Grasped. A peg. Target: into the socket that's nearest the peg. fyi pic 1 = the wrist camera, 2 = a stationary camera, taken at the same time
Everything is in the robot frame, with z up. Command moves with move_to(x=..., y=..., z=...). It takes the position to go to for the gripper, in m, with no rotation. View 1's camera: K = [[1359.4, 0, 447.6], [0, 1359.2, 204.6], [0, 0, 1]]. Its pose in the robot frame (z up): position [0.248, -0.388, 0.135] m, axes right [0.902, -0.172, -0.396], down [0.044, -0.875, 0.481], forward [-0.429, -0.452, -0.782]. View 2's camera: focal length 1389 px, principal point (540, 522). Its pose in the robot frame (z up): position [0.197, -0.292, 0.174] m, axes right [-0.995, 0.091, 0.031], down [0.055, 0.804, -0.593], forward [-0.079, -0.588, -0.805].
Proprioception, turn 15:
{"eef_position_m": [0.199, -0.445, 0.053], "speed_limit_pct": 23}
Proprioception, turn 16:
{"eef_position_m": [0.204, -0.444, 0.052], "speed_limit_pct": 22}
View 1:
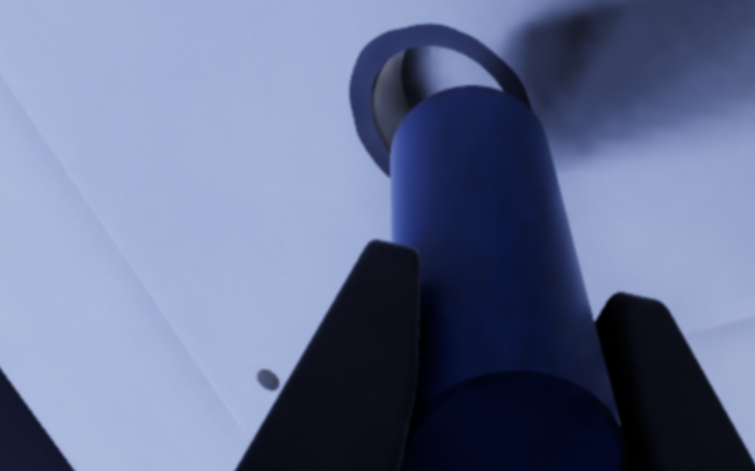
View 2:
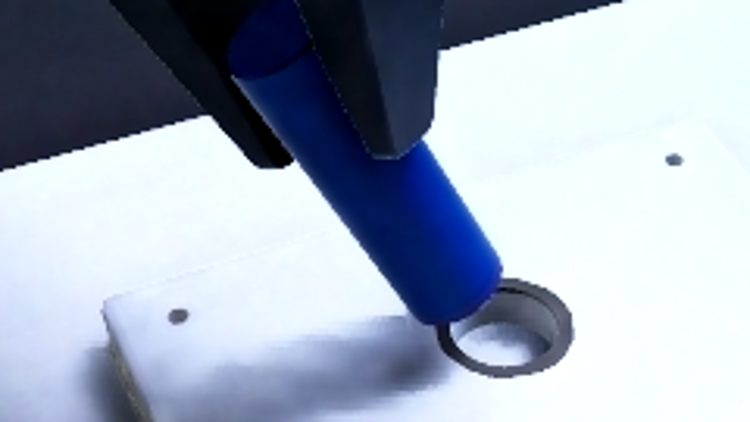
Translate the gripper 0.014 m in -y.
move_to(x=0.204, y=-0.458, z=0.052)
